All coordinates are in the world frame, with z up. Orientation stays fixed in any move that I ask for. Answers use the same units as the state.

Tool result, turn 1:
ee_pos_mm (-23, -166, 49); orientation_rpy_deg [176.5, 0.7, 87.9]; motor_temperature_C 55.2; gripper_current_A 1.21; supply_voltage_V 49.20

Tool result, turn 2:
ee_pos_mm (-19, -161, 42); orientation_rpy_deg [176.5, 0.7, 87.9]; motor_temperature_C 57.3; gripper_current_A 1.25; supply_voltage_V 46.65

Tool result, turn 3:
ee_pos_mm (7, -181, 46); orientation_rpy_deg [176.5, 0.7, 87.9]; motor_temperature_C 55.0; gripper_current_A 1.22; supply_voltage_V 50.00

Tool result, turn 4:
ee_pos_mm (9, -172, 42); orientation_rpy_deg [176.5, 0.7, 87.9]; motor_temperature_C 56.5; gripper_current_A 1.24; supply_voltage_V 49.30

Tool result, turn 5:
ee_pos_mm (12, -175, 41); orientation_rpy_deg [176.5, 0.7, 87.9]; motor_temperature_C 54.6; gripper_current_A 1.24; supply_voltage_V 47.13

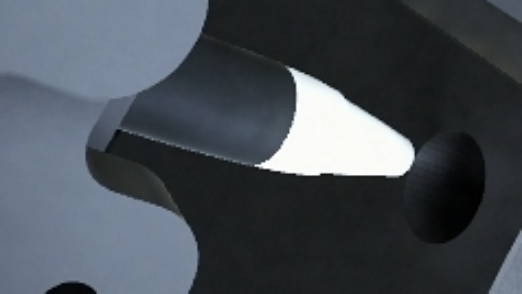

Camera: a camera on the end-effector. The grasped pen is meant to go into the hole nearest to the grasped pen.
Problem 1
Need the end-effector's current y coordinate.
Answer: -175
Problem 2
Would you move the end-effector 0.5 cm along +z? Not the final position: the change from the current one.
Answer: (0, 0, 5)
